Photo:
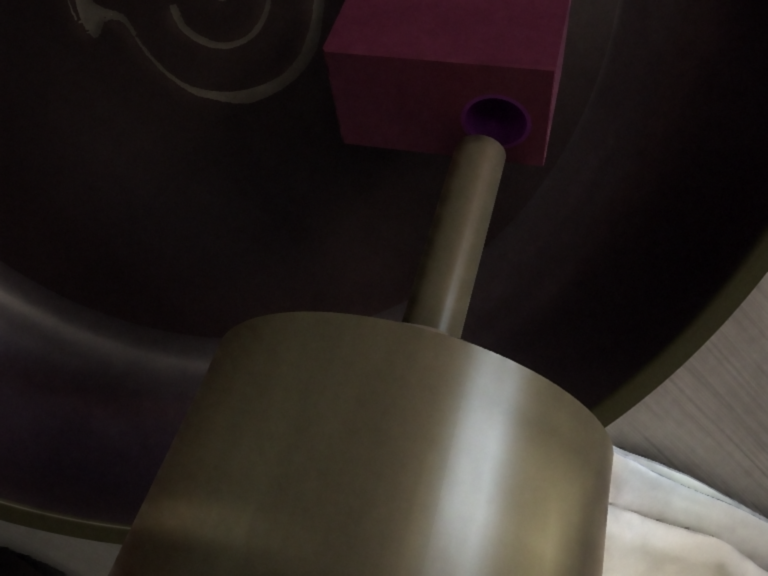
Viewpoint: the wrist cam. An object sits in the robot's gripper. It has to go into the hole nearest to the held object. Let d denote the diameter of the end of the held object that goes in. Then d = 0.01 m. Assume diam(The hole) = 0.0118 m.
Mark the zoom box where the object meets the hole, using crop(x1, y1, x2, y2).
crop(350, 80, 630, 360)
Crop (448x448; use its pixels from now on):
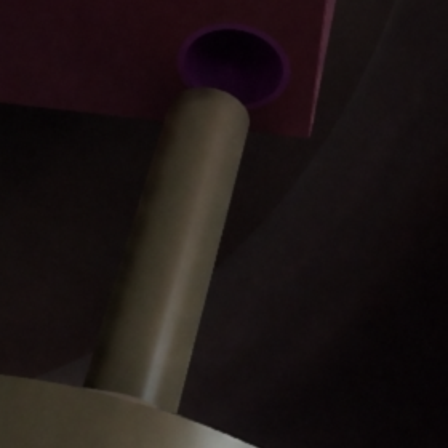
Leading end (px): [208, 117]
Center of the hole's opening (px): [232, 68]
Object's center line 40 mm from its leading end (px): [130, 397]
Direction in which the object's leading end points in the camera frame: [0.27, -0.82, 0.50]

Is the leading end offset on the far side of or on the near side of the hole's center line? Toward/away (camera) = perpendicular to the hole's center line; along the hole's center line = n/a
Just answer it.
Far side

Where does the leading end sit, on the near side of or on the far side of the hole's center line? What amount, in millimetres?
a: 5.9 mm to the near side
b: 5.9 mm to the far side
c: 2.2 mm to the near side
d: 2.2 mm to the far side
b
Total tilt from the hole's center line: 1 degree
